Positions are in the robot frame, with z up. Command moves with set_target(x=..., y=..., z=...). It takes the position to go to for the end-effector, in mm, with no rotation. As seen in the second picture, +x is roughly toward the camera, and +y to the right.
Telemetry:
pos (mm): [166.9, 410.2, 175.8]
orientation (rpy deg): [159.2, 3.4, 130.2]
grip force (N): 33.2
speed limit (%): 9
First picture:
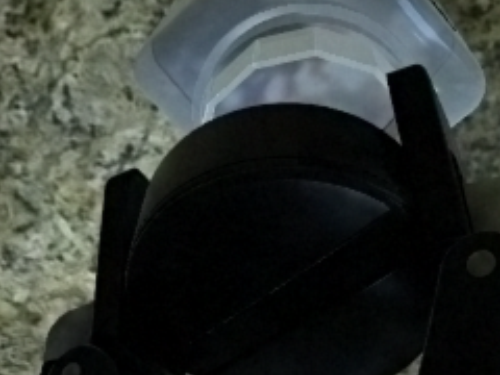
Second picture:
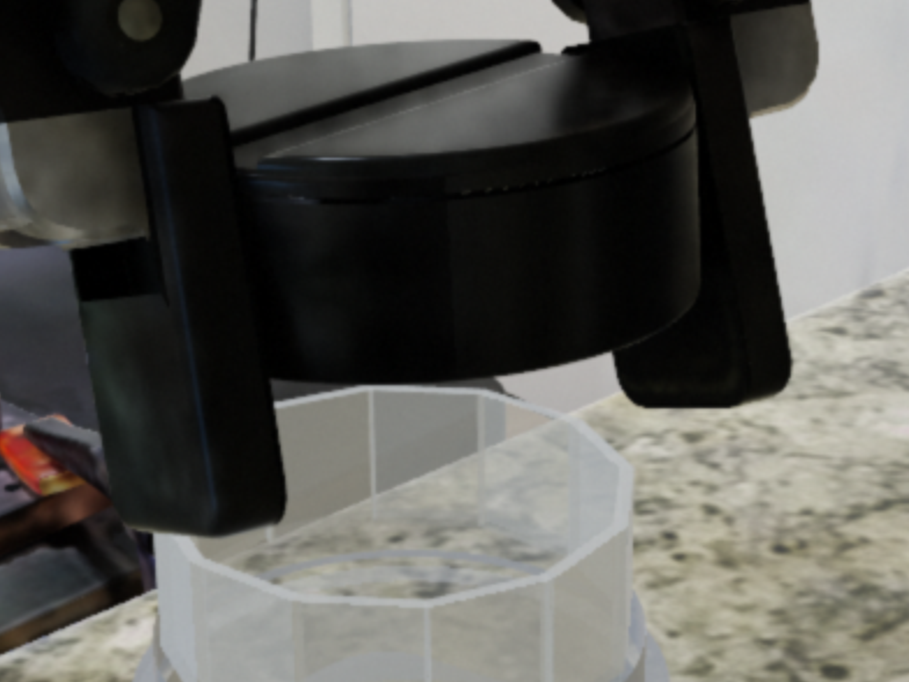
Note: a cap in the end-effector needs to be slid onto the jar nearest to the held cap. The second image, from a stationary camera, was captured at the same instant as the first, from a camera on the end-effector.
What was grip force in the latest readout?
33.2 N

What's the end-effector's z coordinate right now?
175.8

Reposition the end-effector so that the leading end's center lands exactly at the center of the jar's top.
set_target(x=172.5, y=407.7, z=158.3)

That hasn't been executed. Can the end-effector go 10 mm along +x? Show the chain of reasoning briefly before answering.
Now at [166.9, 410.2, 175.8]
Move by [10.0, 0.0, 0.0]
x: 166.9 + 10.0 = 176.9
y: 410.2 + 0.0 = 410.2
z: 175.8 + 0.0 = 175.8
Final answer: set_target(x=176.9, y=410.2, z=175.8)
